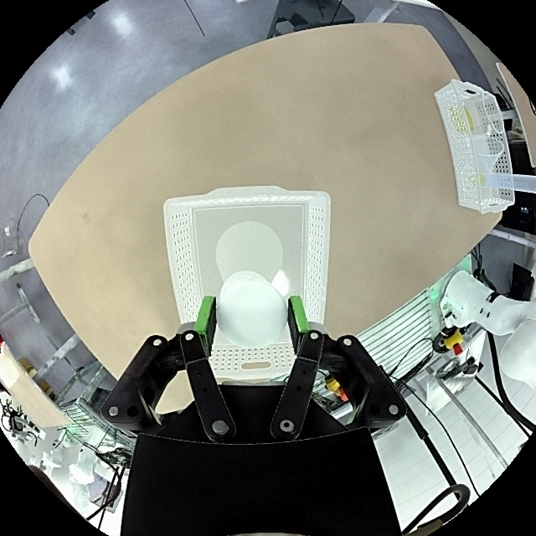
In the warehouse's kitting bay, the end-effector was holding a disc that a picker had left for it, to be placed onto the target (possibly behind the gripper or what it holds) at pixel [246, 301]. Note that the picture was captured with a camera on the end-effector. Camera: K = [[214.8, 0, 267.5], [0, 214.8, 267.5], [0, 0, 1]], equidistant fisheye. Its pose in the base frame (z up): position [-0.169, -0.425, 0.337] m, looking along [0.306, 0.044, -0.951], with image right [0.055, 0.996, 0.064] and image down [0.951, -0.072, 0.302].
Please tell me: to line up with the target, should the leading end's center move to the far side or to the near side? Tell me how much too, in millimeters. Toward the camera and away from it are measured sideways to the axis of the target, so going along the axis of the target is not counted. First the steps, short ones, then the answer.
Leading end at [252, 311], target at [246, 301]
Gap along the axis ≈ 16.8 mm
Pushed straight on, it lands at [252, 302]
Its miss has a component of 0.5 px to the far side
Scale that way ≈ 1.05 px/mm
Offset = 0.5 / 1.05 = 0.5 mm
Answer: 0.5 mm to the near side
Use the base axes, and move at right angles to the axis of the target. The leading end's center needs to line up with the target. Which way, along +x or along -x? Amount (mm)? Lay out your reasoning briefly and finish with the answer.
Move right ≈ -5.0 mm, along [0.12, 0.99, 0.00]
Move to the far side ≈ -0.4 mm, along [0.99, -0.12, 0.00]
x: -5.0 × 0.12 + -0.4 × 0.99 = -1.0 mm
Answer: 1.0 mm -x
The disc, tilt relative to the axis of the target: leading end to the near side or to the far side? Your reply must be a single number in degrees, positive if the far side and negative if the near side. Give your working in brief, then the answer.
If it were straight, the disc would be seen about 29° from end-on
It's seen about 12° from end-on
Its tail end leans 29 - 12 = 17° to the near side, so its leading end points to the far side
Answer: +17
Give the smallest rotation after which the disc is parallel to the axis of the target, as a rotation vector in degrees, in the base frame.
[1, 17, 0]
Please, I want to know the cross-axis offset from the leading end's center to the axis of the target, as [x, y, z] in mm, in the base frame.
[-1.0, -4.9, 0.0]
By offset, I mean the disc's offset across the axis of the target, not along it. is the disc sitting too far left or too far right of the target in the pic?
too far right
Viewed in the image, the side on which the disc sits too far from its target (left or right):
Right
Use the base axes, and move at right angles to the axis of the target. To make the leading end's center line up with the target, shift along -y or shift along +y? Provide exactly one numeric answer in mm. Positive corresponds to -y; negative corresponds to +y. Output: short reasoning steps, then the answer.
Move right ≈ -5.0 mm, along [0.12, 0.99, 0.00]
Move to the far side ≈ -0.4 mm, along [0.99, -0.12, 0.00]
y: -5.0 × 0.99 + -0.4 × -0.12 = -4.9 mm
Answer: +4.9
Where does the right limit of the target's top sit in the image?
[273, 302]
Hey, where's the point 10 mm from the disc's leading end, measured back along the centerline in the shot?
[251, 314]
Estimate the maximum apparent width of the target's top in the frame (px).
53
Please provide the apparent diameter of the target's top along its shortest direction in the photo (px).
48
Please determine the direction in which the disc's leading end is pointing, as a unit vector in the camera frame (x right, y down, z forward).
[-0.07, 0.00, 1.00]
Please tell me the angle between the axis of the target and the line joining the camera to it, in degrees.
27
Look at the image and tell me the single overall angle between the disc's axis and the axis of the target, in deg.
18
